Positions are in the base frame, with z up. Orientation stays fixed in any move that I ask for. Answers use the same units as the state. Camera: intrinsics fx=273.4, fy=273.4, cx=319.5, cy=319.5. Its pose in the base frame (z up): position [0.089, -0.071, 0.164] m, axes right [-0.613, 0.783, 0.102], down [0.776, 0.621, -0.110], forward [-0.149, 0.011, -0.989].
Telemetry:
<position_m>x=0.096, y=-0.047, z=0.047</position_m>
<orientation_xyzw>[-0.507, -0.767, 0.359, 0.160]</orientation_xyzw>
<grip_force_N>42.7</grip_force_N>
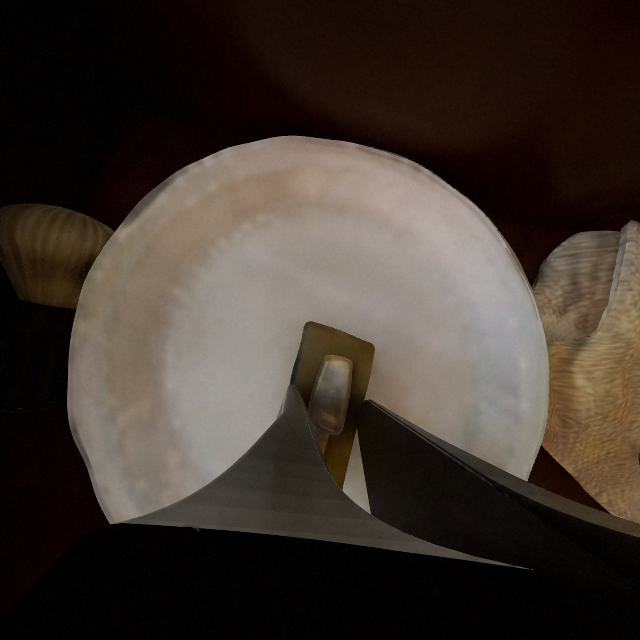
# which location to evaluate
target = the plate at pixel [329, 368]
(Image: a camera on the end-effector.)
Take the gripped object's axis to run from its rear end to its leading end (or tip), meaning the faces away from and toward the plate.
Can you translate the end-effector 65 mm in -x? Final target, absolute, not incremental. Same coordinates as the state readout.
x=0.031, y=-0.047, z=0.047
